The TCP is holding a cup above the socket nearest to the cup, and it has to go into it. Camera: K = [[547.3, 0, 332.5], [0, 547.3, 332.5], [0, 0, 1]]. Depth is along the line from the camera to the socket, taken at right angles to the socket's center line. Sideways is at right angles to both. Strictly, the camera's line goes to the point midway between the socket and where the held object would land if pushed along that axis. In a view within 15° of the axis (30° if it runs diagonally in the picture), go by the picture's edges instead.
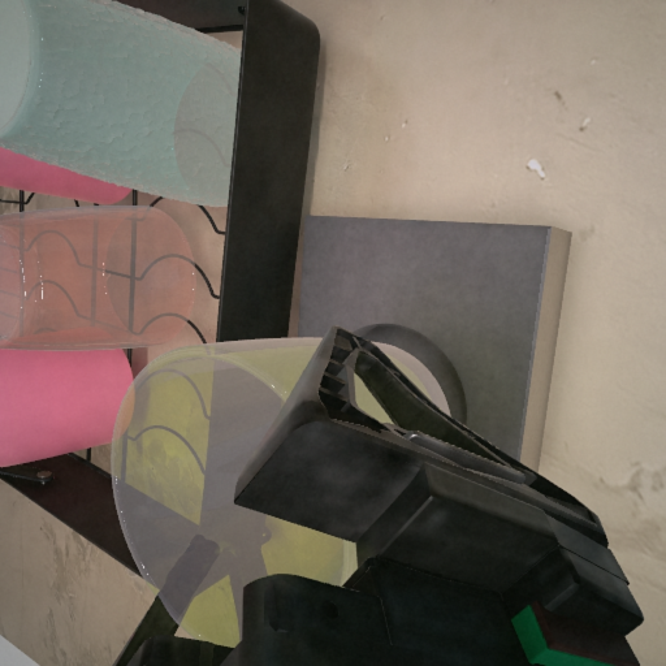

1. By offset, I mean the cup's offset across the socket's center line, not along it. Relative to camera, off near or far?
Near
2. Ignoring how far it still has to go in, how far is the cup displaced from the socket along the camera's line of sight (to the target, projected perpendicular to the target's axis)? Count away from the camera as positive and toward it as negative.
-4.1 mm
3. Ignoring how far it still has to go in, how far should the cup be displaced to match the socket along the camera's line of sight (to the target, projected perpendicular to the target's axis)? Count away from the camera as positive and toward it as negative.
+4.1 mm
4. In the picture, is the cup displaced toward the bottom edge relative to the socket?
Yes
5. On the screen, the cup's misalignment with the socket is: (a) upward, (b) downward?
(b) downward
